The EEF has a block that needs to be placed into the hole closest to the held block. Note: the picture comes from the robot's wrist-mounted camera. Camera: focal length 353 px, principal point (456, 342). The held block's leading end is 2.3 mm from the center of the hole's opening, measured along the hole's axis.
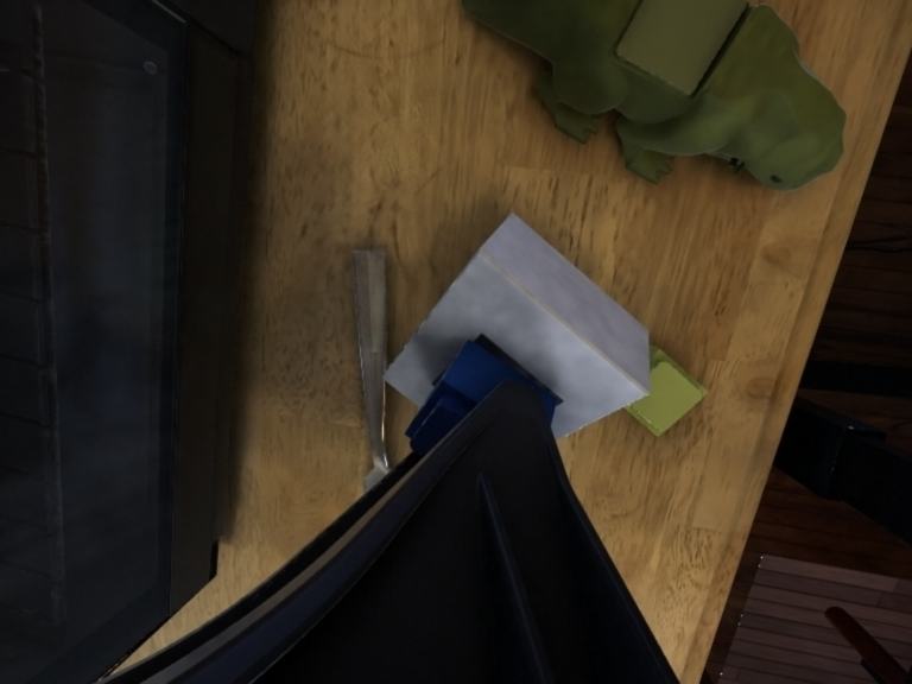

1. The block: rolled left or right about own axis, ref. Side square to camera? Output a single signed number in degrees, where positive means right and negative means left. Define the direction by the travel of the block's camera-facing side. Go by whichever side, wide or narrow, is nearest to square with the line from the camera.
+12

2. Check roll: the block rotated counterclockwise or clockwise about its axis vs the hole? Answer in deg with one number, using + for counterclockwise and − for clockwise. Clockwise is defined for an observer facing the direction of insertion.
+7

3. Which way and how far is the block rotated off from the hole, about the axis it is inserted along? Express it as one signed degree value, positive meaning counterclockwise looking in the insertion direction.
+7°

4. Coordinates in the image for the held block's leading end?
(487, 395)

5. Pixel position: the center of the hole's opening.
(491, 391)

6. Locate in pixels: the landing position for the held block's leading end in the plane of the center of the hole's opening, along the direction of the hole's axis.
(490, 391)

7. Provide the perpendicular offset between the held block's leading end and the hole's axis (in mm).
0.6 mm
